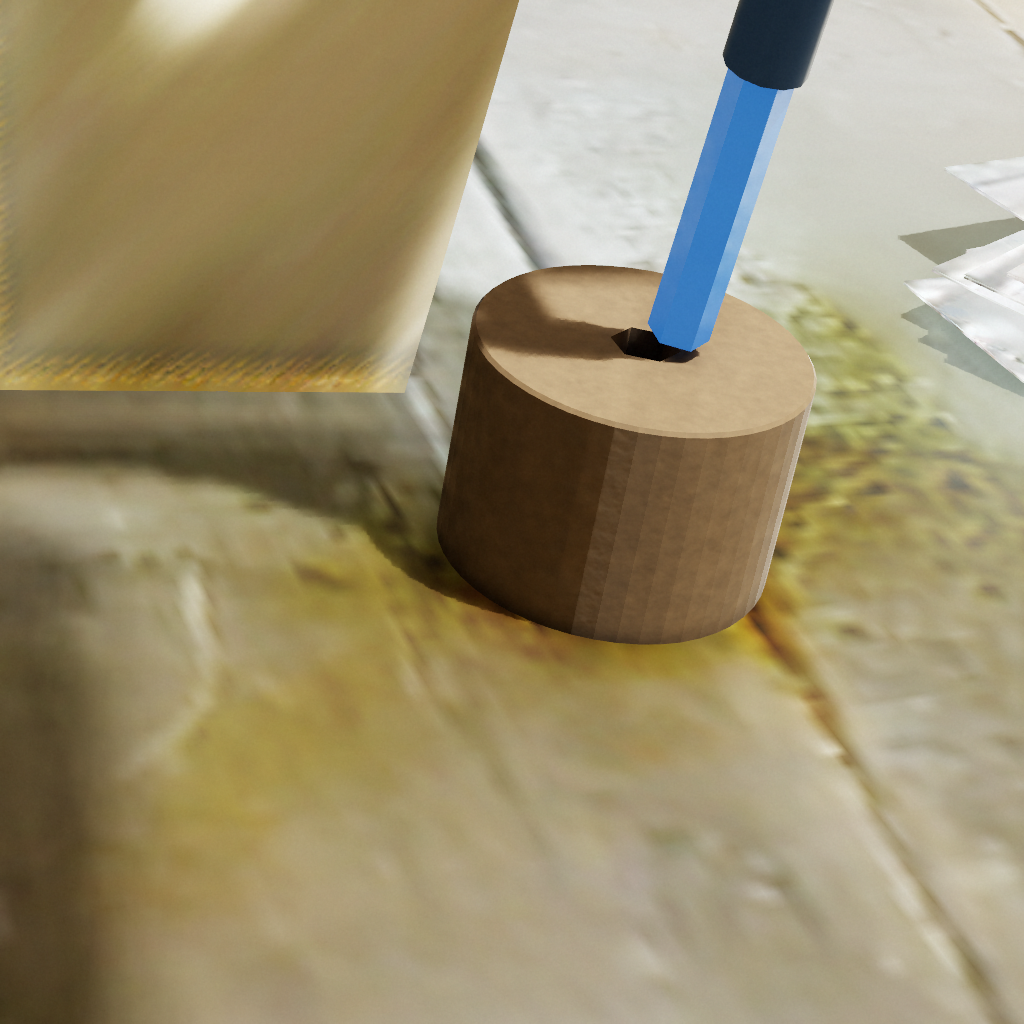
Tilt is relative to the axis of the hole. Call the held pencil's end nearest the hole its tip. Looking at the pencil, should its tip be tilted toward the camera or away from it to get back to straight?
toward

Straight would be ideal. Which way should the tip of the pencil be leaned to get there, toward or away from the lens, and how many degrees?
Toward the lens, 7.3°

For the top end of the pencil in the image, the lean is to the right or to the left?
right

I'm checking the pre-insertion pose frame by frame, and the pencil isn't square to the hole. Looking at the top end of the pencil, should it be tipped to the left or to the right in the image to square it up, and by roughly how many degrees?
To the left, about 4.5°

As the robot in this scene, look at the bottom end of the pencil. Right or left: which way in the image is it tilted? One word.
left

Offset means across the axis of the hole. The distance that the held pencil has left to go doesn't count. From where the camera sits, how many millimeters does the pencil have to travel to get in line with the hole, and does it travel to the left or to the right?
4.3 mm, to the left

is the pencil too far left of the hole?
no

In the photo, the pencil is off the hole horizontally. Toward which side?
The right side
